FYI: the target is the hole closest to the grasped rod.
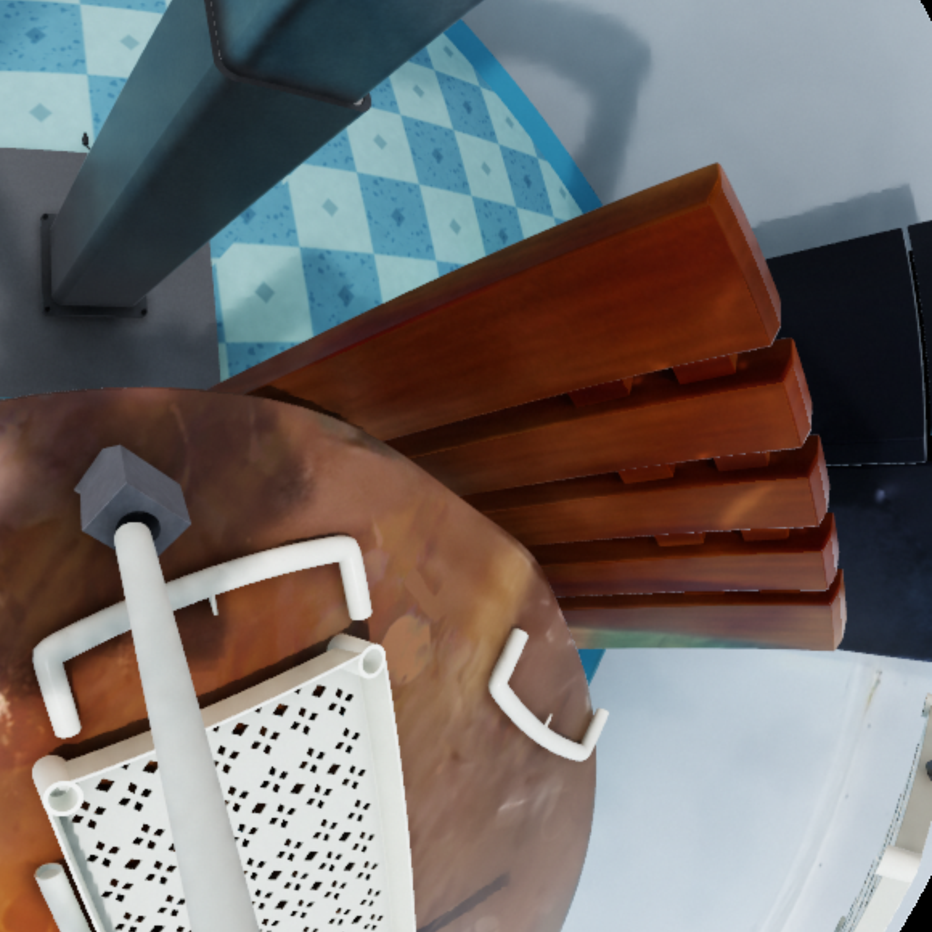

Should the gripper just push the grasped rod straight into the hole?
No. Swing the grasped rod's tail end 3.0 deg left, pivoting on its leading end. Shift the grasped rod 2.7 mm right. Then push it straight in.

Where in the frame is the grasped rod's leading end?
(132, 537)

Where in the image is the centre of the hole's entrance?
(138, 529)

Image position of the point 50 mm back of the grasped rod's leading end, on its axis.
(151, 616)

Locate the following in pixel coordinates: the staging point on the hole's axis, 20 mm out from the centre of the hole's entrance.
(142, 559)

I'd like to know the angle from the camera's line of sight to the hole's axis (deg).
36.6 deg

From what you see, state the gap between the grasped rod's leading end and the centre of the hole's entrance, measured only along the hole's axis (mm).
4.4 mm

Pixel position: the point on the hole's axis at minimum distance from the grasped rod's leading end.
(139, 535)

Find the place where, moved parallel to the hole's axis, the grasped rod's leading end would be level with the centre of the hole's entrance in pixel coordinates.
(131, 531)
